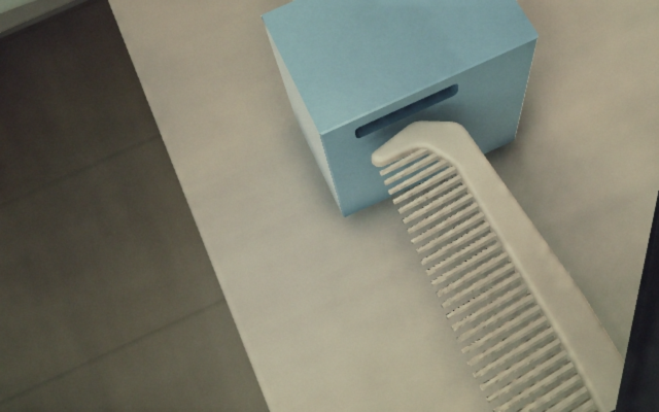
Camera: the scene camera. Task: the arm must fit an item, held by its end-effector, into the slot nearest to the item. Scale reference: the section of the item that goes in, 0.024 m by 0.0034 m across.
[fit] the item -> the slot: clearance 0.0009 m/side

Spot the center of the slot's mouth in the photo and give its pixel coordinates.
(406, 111)
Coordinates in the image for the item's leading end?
(411, 125)
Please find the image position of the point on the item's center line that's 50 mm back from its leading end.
(514, 315)
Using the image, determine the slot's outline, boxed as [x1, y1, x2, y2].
[354, 82, 458, 139]
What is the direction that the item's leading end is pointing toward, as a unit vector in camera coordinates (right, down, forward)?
[-0.37, -0.81, 0.46]
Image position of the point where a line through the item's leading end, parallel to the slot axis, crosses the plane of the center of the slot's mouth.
(407, 117)
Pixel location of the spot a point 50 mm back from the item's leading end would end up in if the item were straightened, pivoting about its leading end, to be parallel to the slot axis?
(518, 318)
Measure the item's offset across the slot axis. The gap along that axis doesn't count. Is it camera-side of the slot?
No.
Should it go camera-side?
Yes.
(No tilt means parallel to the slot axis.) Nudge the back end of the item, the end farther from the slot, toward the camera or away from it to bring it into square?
Away from it
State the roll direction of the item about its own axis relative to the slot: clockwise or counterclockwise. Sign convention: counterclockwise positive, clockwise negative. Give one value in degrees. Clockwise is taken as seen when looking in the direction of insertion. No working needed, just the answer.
-6
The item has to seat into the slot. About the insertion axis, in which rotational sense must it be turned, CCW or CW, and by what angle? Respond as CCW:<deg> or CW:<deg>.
CCW:6
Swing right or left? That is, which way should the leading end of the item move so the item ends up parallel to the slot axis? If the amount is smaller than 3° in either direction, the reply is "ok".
ok
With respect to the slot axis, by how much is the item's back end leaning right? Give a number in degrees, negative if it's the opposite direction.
0
